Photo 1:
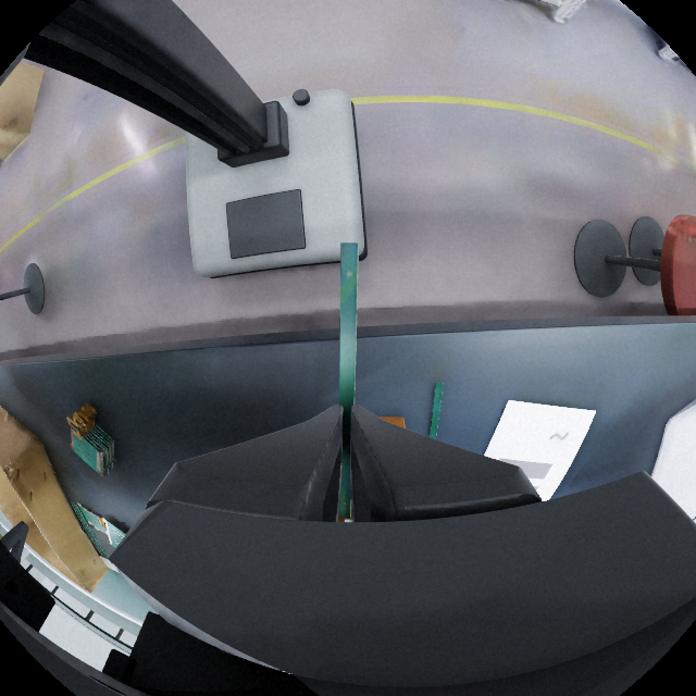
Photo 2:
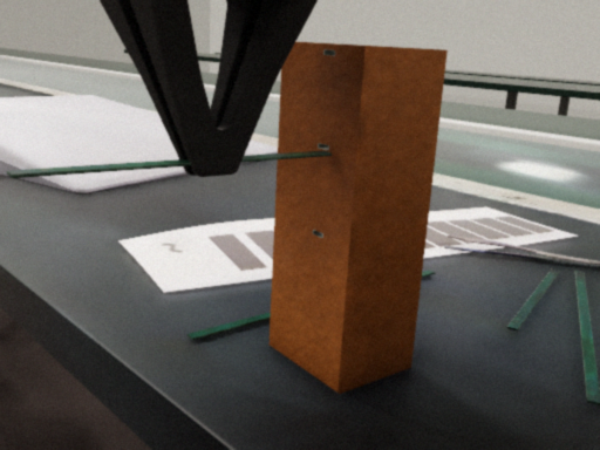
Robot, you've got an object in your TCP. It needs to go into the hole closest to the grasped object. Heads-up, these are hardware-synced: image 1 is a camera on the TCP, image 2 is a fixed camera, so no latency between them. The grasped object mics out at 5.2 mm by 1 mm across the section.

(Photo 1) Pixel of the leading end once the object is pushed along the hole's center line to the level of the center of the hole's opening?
(344, 517)
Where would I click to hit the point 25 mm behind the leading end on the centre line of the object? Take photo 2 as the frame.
(270, 156)
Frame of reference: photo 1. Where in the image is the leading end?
(344, 516)
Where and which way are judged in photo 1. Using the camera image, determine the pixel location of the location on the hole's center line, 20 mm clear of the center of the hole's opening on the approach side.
(352, 489)
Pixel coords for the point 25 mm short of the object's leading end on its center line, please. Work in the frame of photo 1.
(345, 476)
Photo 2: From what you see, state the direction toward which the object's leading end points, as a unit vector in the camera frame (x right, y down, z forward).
[0.80, -0.12, 0.59]
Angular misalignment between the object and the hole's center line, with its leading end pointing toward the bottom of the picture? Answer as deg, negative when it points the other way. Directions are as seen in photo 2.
0
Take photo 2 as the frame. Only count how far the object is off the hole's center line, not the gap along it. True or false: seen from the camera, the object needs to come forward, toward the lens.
False
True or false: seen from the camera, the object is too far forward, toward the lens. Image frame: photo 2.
True
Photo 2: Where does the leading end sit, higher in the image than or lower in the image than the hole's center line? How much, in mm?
2.4 mm lower
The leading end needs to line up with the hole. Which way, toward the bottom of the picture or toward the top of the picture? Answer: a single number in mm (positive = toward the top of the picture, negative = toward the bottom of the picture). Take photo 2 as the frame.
+2.4
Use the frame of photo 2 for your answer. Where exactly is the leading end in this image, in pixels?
(327, 153)
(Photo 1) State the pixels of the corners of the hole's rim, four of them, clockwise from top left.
(345, 519), (358, 520), (358, 523), (344, 522)
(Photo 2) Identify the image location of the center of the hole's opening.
(323, 146)
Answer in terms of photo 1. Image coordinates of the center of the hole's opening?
(351, 521)
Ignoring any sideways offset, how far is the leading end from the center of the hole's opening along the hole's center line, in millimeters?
0.6 mm
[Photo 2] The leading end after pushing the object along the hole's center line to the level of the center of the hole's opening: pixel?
(328, 153)
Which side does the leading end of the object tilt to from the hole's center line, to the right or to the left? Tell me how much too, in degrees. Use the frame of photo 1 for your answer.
0 deg
